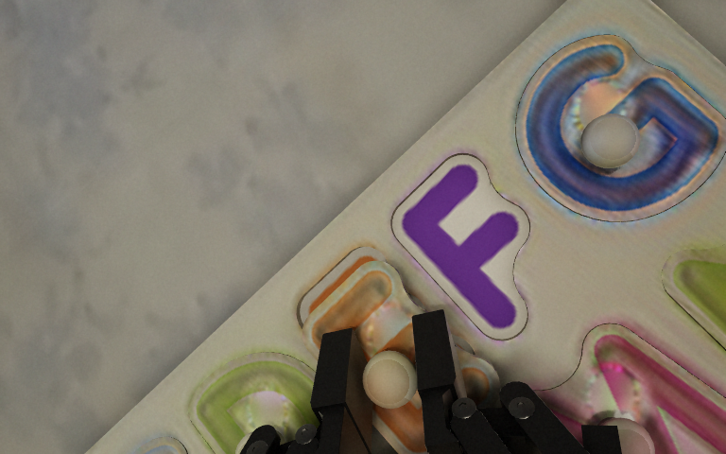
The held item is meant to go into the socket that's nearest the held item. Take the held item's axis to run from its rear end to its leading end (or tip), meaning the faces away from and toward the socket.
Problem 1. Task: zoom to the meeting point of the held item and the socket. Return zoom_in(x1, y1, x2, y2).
zoom_in(230, 14, 670, 454)
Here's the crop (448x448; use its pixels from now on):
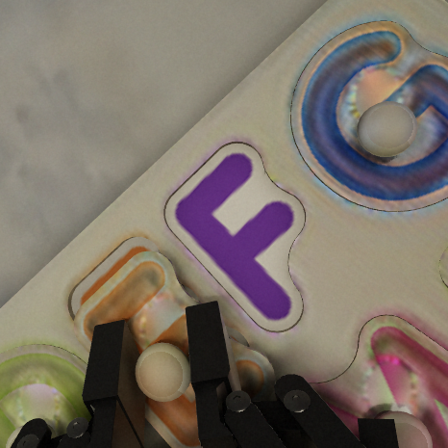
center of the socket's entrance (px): (155, 328)
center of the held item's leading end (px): (171, 349)
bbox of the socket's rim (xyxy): [56, 223, 263, 437]
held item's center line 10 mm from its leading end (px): (164, 355)
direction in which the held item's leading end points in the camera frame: [0.22, 0.11, 0.97]
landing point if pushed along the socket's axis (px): (176, 342)
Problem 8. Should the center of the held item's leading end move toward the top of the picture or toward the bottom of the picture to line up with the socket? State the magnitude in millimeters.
3.5 mm up
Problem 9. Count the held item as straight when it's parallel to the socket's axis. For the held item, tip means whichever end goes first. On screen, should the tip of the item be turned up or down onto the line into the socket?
up
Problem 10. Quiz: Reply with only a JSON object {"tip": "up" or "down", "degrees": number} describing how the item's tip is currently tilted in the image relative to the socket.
{"tip": "down", "degrees": 3}
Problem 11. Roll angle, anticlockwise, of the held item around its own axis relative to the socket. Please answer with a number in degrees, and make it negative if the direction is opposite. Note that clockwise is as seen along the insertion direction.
1
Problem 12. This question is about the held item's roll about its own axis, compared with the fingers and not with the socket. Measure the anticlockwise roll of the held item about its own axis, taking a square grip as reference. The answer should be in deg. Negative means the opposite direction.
32
